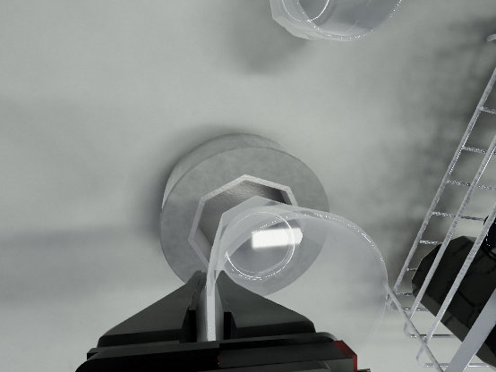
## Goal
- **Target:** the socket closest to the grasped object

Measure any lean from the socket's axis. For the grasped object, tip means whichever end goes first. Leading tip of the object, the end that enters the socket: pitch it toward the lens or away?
Toward the lens
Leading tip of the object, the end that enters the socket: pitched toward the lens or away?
Away
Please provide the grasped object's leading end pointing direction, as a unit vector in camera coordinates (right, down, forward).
[-0.18, -0.23, 0.96]
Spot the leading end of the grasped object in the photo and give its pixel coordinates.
[258, 241]
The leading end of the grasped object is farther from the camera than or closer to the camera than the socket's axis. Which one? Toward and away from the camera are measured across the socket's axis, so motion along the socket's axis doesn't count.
farther
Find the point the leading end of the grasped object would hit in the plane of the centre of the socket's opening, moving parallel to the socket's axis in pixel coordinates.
[257, 237]
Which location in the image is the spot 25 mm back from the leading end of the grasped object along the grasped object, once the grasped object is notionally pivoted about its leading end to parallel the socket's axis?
[267, 260]
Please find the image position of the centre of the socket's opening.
[248, 231]
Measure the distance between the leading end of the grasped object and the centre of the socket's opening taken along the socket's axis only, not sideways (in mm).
7
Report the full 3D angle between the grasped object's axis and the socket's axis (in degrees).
11
